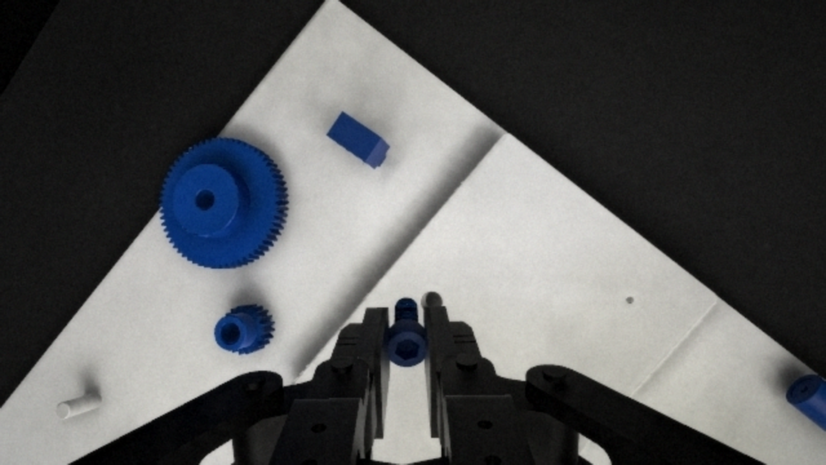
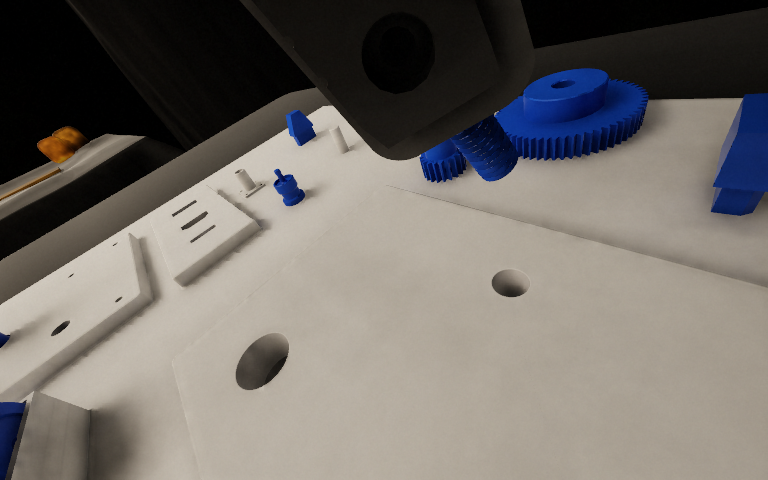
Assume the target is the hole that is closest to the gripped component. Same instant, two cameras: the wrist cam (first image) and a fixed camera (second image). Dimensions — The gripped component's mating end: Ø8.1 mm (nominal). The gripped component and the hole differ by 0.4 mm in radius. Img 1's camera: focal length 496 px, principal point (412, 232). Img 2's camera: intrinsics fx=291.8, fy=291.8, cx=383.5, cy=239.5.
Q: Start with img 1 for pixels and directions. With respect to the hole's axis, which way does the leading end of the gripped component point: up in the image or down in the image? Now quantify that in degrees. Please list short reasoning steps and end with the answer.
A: Leading end at (406, 307)
20 mm back along its center line: (406, 336)
If it were straight, that would be at (393, 312)
The difference has a component of 24.3 px down in the image
At about 3.19 px/mm, that's 24.3 / 3.19 = 7.6 mm
Its rear end leans asin(7.6 / 20) = 22° that way, so its leading end points up in the image
So: 22° up
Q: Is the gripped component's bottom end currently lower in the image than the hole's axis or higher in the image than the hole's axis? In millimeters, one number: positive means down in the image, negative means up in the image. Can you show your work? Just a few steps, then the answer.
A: Leading end at (406, 307), hole at (431, 302)
Gap along the axis ≈ 32.8 mm
Pushed straight in, it lands at (421, 301)
Its miss has a component of 0.8 px up in the image
Scale that way ≈ 2.4 px/mm
Offset = 0.8 / 2.4 = 0.3 mm
So: -0.3
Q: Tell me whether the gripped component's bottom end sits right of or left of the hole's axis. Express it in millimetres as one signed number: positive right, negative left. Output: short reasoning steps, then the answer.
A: Leading end at (406, 307), hole at (431, 302)
Gap along the axis ≈ 32.8 mm
Pushed straight in, it lands at (421, 301)
Its miss has a component of 10.2 px left
Scale that way ≈ 2.35 px/mm
Offset = 10.2 / 2.35 = 4.3 mm
So: -4.3
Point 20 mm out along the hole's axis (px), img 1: (423, 305)
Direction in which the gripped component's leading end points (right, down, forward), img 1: [-0.02, -0.32, 0.95]
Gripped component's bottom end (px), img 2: (498, 164)
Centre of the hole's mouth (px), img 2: (510, 282)
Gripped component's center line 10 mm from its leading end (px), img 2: (474, 131)
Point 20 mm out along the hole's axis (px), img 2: (505, 225)
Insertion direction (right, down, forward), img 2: [0.32, 0.71, 0.62]
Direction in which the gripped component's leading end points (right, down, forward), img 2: [0.67, 0.44, 0.59]
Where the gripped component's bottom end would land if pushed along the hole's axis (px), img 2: (508, 269)
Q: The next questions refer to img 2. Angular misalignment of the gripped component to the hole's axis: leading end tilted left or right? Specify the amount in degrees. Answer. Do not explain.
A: 20° right
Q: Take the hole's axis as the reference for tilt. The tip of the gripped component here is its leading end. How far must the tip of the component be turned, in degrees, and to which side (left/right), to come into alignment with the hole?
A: 20 degrees, left
